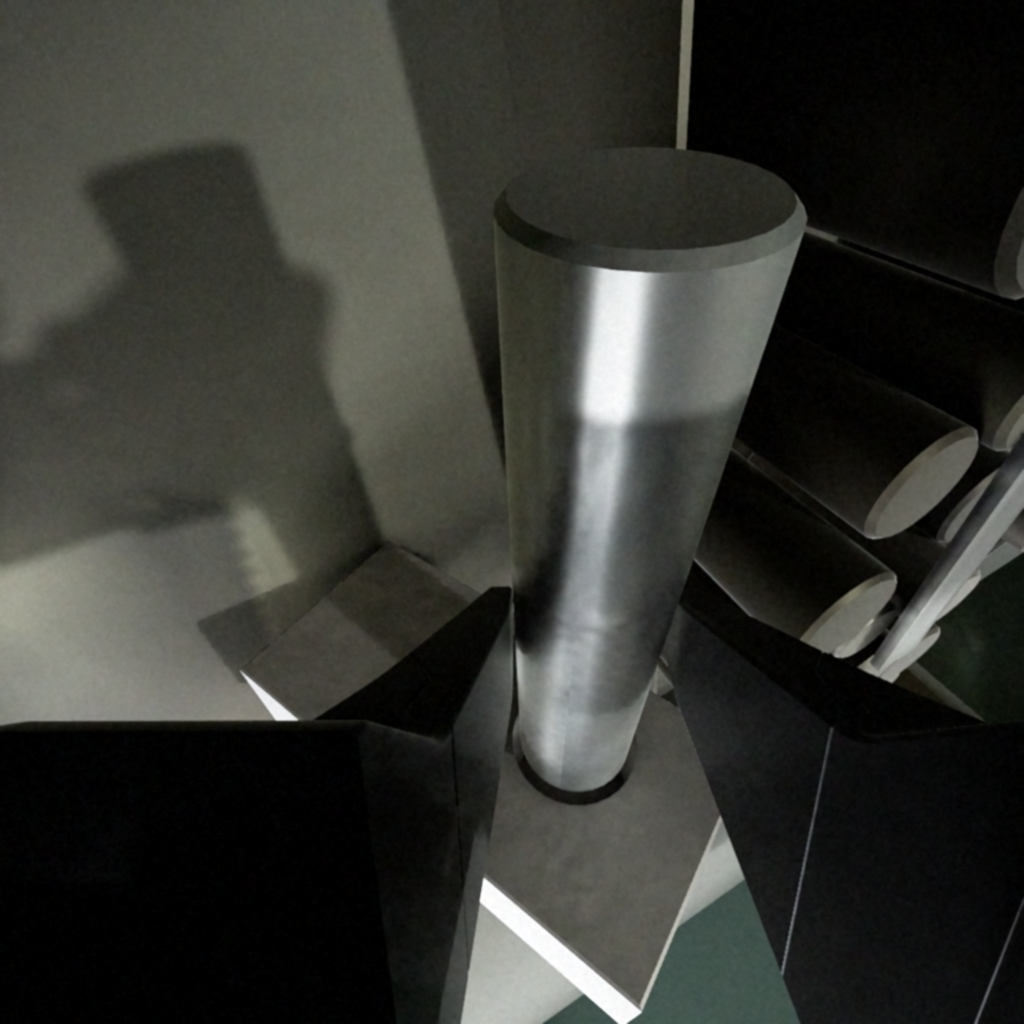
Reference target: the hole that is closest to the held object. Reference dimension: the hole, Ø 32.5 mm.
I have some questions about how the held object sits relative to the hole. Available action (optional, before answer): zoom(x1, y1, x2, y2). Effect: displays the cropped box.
zoom(330, 420, 800, 890)
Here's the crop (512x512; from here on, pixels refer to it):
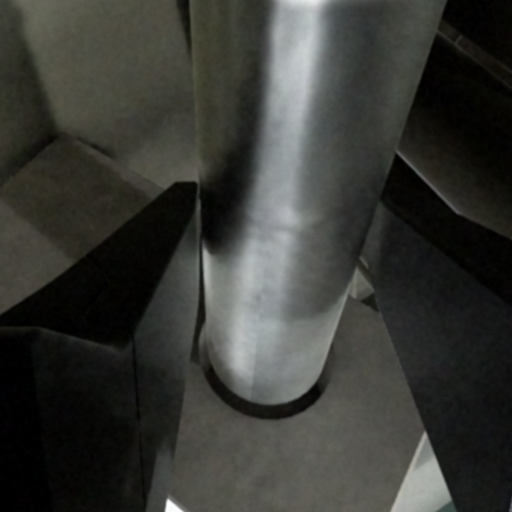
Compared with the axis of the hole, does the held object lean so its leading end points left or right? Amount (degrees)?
left, 1 deg
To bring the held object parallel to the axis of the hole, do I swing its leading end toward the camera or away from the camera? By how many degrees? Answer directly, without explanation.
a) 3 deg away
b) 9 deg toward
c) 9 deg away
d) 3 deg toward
d
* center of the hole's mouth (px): [265, 347]
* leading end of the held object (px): [265, 343]
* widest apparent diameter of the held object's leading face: 122 px
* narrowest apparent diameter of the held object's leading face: 114 px
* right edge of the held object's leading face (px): [325, 353]
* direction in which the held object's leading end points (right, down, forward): [0.03, 0.67, 0.74]
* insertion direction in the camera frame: [0.04, 0.71, 0.70]
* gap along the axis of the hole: 1.5 mm
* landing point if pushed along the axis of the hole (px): [265, 346]
